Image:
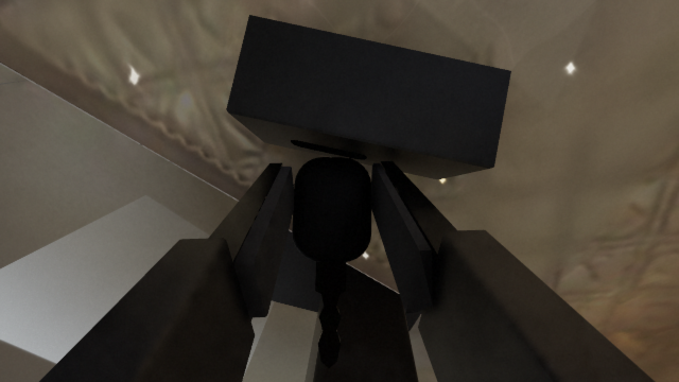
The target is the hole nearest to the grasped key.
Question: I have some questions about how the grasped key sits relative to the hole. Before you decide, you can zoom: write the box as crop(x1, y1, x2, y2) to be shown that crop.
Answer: crop(180, 62, 500, 382)
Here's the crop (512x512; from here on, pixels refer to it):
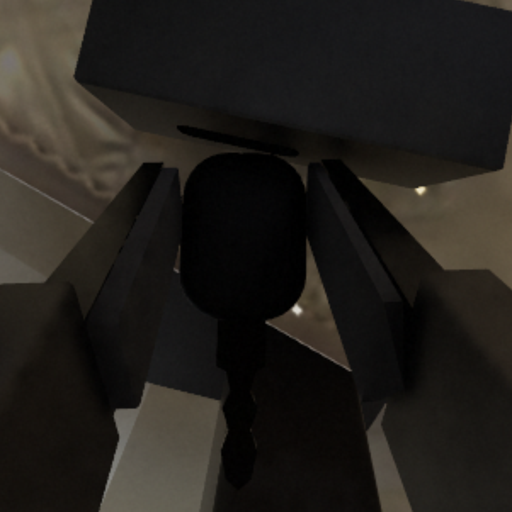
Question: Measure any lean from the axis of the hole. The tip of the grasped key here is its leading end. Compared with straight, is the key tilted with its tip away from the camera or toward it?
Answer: It's tilted with its tip away from the camera.
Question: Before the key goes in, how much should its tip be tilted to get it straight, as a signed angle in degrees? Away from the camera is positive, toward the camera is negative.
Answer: -6°
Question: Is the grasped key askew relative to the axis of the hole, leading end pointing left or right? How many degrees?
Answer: Left, 10 deg
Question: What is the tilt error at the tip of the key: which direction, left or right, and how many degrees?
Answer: Left, 10°
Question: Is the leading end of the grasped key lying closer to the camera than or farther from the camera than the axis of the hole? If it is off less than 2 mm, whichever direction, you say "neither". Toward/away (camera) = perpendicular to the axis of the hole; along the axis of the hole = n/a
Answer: neither
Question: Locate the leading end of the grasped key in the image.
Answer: (246, 154)
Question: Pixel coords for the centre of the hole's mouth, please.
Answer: (238, 141)
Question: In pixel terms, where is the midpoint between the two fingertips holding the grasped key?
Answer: (243, 196)
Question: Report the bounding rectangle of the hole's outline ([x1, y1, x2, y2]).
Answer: [176, 125, 299, 156]
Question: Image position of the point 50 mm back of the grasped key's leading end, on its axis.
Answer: (239, 390)
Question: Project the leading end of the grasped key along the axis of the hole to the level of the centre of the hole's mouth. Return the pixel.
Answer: (248, 143)
